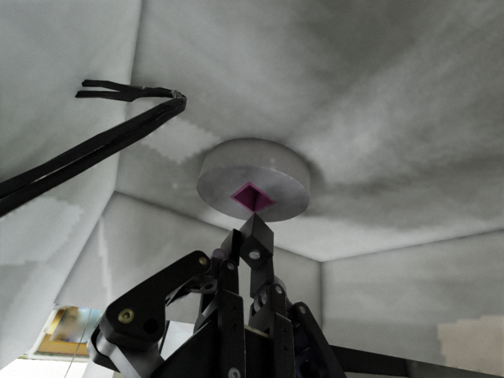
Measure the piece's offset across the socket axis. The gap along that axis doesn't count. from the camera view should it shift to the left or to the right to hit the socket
to the left
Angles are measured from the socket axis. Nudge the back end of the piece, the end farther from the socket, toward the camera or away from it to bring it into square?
Away from it
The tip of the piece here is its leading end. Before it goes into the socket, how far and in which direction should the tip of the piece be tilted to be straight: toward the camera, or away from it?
26° toward the camera
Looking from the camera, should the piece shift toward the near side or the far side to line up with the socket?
Near side
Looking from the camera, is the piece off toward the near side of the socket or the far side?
Far side
